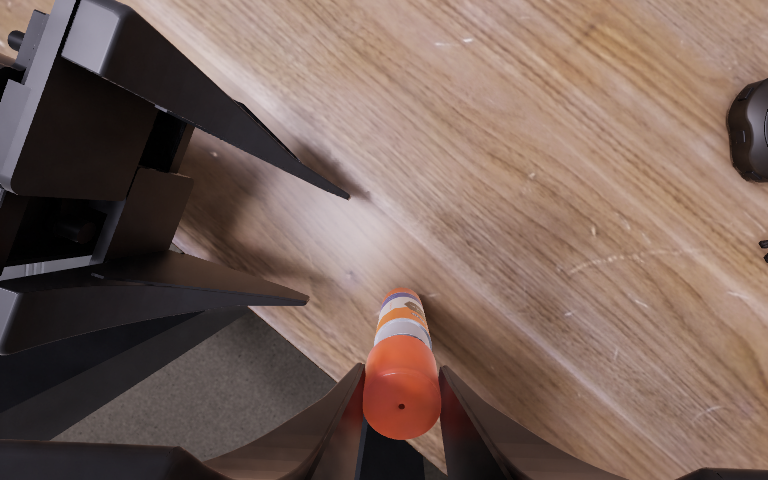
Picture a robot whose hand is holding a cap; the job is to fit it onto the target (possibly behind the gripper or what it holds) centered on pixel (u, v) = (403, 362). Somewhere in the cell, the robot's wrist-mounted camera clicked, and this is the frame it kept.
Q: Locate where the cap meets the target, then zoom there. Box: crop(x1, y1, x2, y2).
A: crop(320, 320, 450, 450)
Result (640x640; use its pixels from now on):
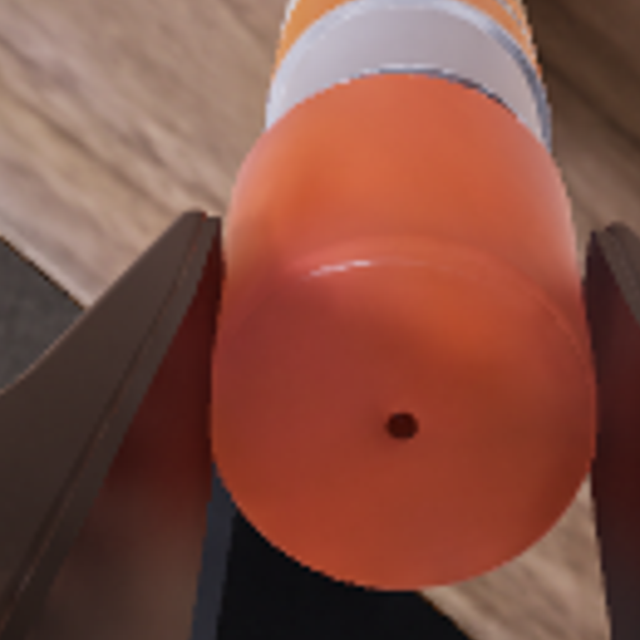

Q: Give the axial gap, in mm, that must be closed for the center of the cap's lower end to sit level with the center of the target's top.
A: 9 mm

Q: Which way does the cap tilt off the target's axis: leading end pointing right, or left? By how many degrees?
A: 0°

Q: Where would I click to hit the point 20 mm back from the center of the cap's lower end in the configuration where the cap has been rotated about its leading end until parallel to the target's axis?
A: [400, 347]

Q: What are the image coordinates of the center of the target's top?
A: [409, 210]

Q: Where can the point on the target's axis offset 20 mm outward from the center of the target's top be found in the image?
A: [411, 313]

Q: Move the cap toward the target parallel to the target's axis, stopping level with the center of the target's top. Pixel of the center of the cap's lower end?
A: [398, 188]

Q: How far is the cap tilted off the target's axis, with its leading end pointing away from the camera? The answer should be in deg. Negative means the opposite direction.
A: -8

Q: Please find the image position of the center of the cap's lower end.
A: [399, 232]

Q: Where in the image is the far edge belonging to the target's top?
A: [411, 353]

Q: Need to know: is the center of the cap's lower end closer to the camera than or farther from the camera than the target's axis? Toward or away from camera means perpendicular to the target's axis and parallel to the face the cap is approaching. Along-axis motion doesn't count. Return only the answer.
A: closer
